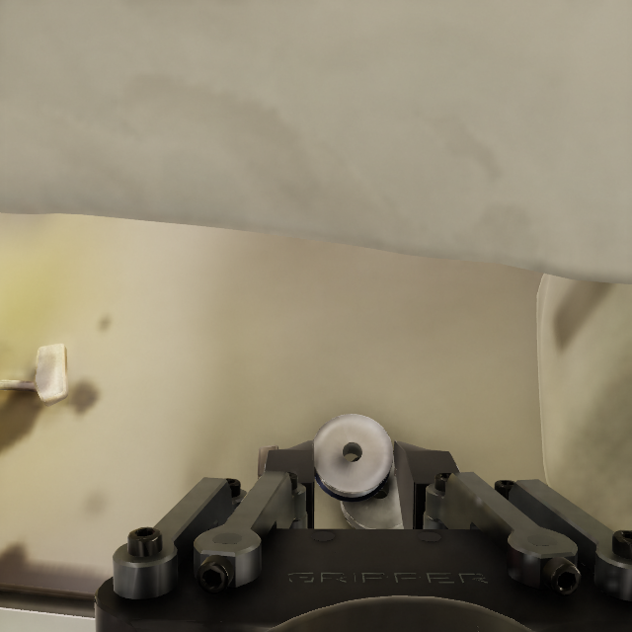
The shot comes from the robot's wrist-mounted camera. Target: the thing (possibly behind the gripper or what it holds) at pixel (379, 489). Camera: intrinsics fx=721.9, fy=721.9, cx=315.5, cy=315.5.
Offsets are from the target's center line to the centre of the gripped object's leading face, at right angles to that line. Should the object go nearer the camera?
Yes
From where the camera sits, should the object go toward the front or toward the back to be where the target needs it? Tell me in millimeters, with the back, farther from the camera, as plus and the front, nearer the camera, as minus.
-7.7 mm
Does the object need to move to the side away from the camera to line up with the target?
No
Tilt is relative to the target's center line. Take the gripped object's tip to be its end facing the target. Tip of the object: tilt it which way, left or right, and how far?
3° to the right
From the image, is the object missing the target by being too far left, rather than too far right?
Yes
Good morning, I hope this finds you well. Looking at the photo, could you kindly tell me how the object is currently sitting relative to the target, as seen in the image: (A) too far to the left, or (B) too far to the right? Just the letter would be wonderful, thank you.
A
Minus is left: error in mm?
-9.2 mm
